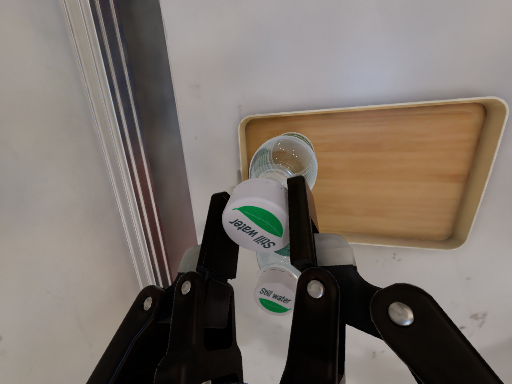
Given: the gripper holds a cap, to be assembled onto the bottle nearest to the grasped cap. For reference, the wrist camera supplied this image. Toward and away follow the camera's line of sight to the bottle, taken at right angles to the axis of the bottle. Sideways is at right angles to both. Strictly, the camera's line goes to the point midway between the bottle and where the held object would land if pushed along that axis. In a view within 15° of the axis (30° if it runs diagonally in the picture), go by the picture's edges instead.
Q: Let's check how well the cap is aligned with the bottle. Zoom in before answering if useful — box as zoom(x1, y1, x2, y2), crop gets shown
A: zoom(210, 150, 330, 270)
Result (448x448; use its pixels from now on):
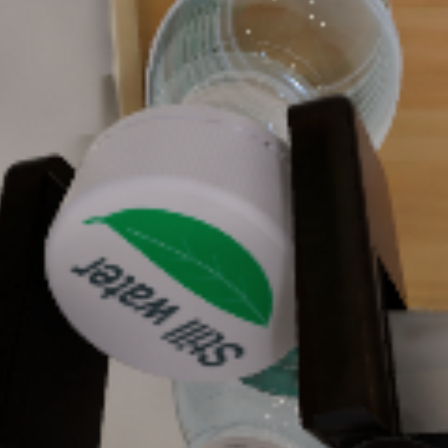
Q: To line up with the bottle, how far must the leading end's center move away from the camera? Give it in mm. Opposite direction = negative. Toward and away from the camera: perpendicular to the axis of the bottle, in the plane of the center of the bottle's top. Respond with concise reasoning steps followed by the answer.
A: Leading end at (197, 212), bottle at (220, 178)
Gap along the axis ≈ 22.3 mm
Pushed straight on, it lands at (226, 157)
Its miss has a component of 22.0 px nearer to the camera
Scale that way ≈ 5.77 px/mm
Offset = 22.0 / 5.77 = 3.8 mm
Answer: 3.8
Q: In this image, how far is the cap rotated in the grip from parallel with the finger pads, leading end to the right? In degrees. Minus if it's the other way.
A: -1
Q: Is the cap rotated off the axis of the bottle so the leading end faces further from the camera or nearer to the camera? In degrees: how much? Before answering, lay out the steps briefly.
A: If it were straight, the cap would be seen about 26° from end-on
It's seen about 39° from end-on
Its back end leans 39 - 26 = 13° further from the camera, so its leading end points nearer to the camera
Answer: 13° nearer
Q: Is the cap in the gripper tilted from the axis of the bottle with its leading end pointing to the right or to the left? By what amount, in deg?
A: 7° left
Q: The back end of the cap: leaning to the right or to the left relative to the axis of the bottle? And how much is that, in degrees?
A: 7° right
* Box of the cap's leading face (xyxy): [78, 103, 323, 304]
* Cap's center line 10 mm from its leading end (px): (181, 262)
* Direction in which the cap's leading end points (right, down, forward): [0.22, -0.54, 0.81]
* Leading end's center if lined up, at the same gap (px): (189, 237)
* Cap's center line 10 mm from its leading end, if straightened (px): (179, 245)
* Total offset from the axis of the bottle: 3.9 mm
